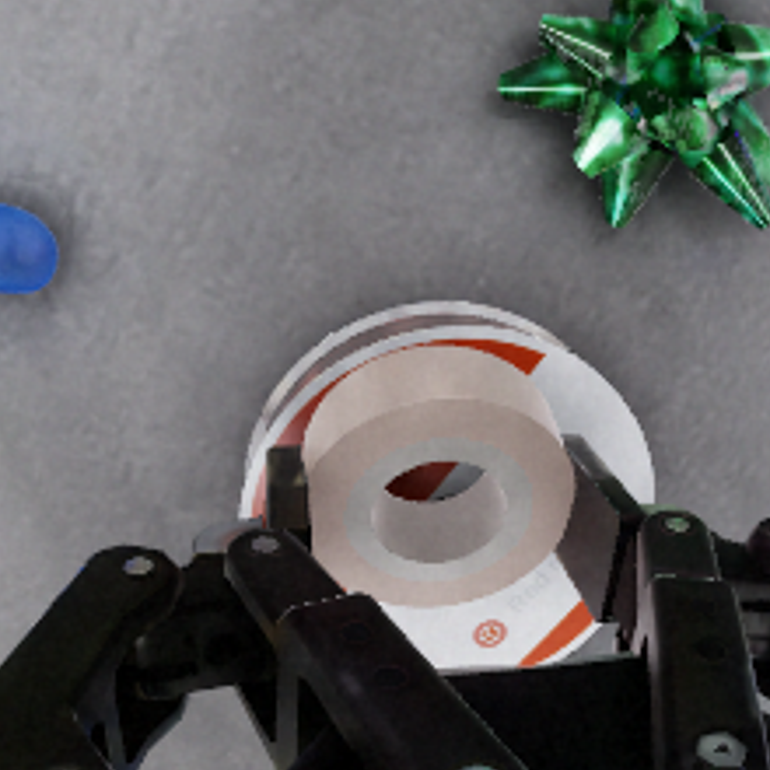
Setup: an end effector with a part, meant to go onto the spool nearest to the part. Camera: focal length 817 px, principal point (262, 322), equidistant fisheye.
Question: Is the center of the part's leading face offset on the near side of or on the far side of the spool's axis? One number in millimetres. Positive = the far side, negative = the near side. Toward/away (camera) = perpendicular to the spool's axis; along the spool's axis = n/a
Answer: -26
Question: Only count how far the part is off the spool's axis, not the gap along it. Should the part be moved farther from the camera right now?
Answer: Yes
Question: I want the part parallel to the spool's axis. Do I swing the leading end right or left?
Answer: left
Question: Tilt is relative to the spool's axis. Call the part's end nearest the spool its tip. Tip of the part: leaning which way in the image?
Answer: Right
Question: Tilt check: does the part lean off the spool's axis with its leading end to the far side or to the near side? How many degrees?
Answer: near side, 14°
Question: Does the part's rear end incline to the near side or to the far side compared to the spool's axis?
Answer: far side
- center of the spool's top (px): (453, 535)
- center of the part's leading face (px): (430, 454)
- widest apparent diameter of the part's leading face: 253 px
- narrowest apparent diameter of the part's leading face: 201 px
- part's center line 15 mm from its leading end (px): (437, 500)
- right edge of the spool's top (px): (652, 466)
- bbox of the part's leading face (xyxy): [303, 343, 554, 546]
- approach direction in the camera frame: [0.07, -0.23, 0.97]
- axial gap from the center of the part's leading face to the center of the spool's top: 9 mm
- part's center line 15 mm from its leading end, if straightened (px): (439, 484)
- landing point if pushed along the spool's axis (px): (425, 438)
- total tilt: 14°
